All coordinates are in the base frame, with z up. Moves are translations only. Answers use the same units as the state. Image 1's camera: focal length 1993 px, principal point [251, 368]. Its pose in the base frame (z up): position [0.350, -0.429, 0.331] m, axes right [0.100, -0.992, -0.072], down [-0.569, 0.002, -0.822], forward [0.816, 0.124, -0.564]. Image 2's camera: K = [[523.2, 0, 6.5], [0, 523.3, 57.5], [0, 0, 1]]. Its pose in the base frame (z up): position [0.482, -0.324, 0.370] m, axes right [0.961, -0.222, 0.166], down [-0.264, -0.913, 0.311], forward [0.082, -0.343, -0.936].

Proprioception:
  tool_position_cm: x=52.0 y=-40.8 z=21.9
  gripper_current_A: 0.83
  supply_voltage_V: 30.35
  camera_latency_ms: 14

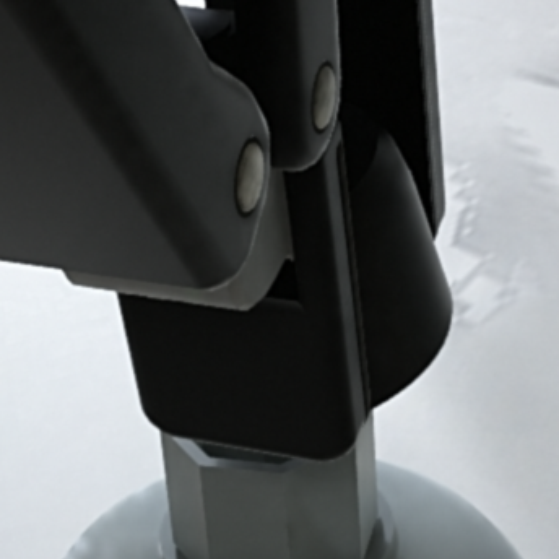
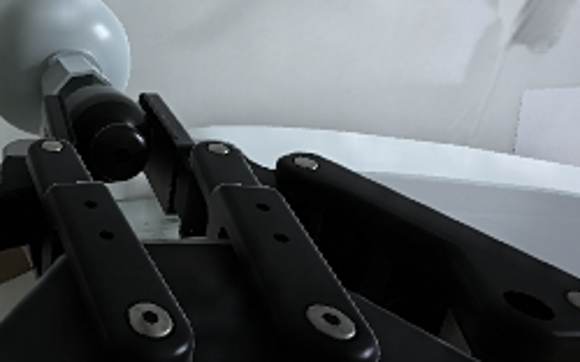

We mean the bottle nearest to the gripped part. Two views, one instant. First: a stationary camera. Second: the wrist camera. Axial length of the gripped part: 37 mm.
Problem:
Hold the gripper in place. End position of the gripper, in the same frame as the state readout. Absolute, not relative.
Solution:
x=52.0 y=-40.8 z=21.9

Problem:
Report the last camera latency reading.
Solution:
14 ms

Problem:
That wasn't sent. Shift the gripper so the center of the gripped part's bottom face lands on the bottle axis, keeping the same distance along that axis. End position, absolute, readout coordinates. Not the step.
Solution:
x=51.9 y=-40.1 z=21.9
